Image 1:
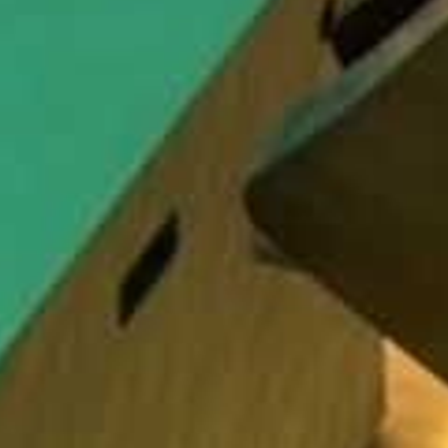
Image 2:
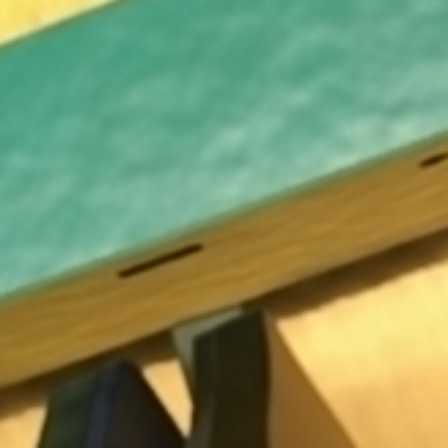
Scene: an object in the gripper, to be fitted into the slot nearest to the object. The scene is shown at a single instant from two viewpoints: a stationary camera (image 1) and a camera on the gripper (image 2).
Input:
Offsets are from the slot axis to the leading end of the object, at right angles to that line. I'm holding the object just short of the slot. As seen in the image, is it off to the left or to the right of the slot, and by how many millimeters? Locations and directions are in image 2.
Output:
To the right, 3 mm
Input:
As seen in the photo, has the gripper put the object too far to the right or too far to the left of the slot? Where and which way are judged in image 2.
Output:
It has put it too far to the right.
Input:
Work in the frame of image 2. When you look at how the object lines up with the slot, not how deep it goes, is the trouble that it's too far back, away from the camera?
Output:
No
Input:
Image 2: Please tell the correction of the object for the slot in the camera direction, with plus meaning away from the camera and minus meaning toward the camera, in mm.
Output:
+4 mm
